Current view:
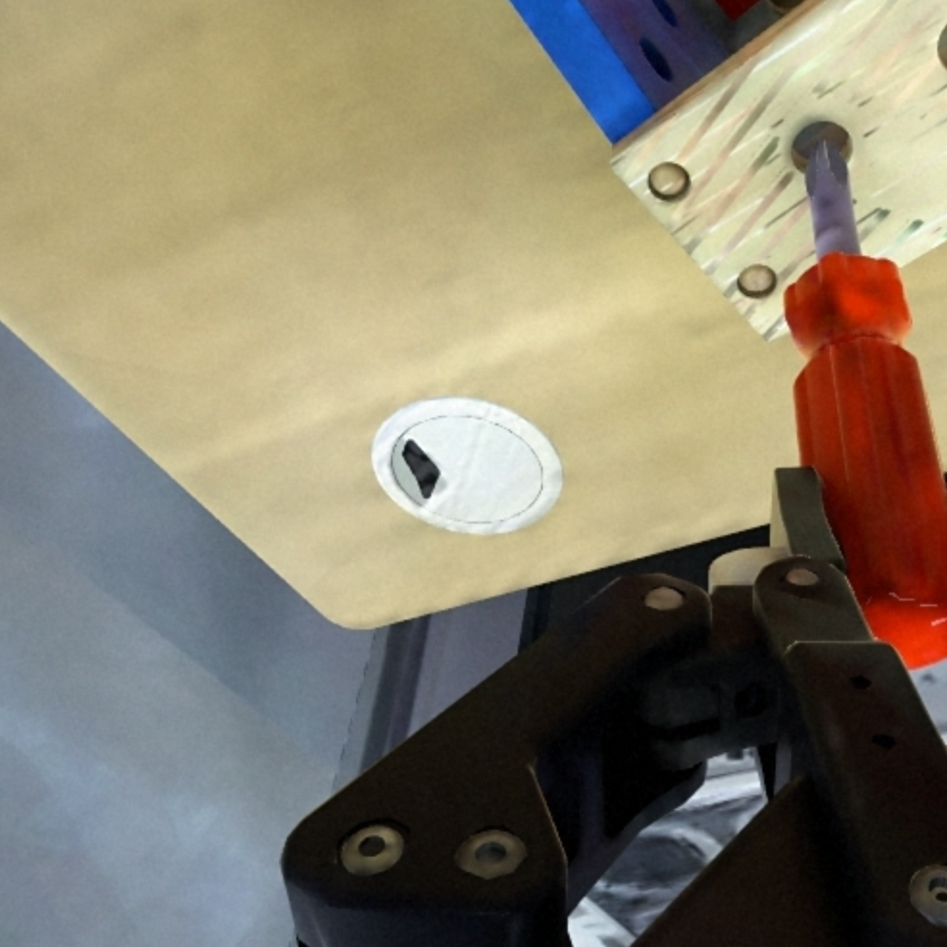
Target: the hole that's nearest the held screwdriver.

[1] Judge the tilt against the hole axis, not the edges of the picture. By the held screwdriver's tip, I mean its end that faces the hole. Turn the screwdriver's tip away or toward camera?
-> away

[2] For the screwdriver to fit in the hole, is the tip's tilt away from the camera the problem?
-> No

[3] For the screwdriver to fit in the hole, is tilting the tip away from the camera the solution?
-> Yes

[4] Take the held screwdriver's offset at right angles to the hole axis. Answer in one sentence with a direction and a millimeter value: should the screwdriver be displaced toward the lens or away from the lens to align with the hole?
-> It should be displaced 3.5 mm away from the lens.

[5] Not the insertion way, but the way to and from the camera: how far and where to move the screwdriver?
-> 3.5 mm farther from the camera

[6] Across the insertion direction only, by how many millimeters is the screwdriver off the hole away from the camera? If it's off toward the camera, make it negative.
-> -3.5 mm
